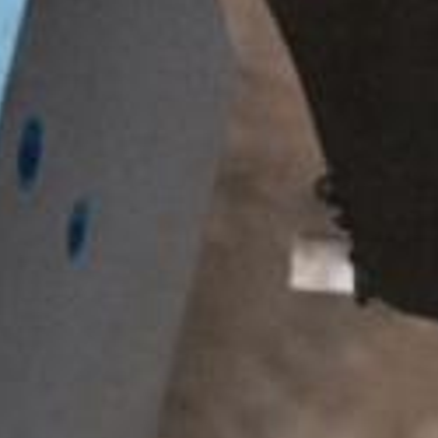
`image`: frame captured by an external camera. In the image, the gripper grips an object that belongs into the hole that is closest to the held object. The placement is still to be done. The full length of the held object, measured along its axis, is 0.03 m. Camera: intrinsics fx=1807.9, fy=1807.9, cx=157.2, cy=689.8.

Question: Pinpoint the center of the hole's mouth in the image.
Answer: (77, 227)
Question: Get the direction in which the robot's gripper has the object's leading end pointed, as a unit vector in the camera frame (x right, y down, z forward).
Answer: [-0.99, -0.10, 0.08]
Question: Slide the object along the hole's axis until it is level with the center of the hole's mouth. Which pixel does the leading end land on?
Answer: (85, 218)
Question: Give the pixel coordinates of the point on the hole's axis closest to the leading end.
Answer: (285, 268)
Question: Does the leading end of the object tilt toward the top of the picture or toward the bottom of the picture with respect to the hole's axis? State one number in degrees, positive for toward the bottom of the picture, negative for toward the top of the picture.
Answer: 6
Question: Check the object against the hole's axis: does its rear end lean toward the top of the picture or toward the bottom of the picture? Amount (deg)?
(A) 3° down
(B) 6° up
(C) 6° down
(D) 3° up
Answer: B
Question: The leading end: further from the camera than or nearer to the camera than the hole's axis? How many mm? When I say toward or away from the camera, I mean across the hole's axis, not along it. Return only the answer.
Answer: 2.1 mm further
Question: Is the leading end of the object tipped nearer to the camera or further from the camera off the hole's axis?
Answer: Nearer
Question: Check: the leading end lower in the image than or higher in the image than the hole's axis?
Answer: Higher
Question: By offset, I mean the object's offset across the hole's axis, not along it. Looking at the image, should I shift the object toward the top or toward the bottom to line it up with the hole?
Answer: Shift it toward the bottom of the image.
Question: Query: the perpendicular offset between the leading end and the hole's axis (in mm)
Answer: 2.2
